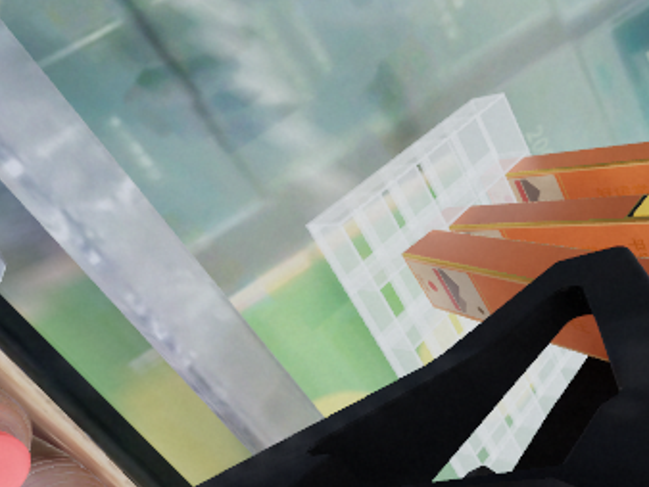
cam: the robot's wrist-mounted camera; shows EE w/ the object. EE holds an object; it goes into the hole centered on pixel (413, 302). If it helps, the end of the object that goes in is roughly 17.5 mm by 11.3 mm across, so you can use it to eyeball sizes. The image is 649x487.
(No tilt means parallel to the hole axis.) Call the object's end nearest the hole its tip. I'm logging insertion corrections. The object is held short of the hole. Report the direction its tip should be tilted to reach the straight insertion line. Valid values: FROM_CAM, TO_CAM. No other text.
TO_CAM
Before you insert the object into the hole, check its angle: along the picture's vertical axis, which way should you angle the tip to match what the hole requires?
Down
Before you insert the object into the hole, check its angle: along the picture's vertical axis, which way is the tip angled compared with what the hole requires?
Up
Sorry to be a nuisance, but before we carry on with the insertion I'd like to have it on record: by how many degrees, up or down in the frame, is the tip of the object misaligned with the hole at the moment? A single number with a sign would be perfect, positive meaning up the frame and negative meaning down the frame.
+6°
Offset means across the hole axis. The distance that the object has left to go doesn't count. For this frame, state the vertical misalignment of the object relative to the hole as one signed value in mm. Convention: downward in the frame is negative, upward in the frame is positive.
+9.0 mm
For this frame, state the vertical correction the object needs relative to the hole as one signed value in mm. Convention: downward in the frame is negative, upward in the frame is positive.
-9.0 mm
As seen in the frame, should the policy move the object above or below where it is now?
Below
